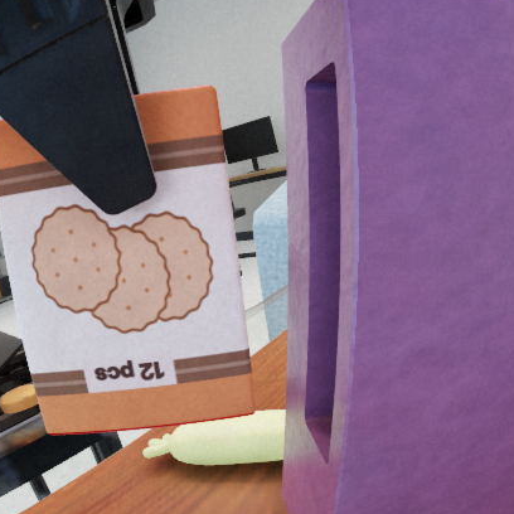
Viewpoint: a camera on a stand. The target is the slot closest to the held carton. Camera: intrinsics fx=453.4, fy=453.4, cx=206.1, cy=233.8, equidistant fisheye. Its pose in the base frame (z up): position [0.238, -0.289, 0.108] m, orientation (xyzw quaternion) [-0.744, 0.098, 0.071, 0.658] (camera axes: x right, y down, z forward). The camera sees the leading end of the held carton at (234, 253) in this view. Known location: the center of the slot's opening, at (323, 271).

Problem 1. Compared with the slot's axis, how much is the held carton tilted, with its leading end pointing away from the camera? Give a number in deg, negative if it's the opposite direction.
-1
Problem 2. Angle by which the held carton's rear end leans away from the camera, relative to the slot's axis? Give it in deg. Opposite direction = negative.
+1
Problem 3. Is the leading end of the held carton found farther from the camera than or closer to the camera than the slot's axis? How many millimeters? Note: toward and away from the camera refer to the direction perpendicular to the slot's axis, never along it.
farther, 18.5 mm
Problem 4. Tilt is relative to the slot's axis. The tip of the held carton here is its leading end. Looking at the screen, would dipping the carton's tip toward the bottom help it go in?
Yes
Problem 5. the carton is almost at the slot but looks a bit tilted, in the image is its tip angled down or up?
its tip is angled up.
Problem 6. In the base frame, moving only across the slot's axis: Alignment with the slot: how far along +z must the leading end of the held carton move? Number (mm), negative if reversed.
-1.0
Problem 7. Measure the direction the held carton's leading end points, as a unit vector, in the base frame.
[0.99, -0.01, -0.10]
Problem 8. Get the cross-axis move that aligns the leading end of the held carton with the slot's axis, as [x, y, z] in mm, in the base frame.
[-0.2, -19.0, -1.0]
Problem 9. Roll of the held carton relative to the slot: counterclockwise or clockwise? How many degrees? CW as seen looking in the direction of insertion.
counterclockwise, 1 degree
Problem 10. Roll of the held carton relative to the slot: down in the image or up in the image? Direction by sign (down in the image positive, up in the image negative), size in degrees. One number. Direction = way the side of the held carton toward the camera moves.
-1
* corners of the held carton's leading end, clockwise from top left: (215, 82), (257, 416), (247, 384), (211, 99)
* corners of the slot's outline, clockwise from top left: (304, 82), (334, 59), (327, 467), (304, 420)
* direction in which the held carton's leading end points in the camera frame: [0.99, -0.14, 0.03]
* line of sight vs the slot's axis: 73 degrees
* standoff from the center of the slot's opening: 14.2 mm
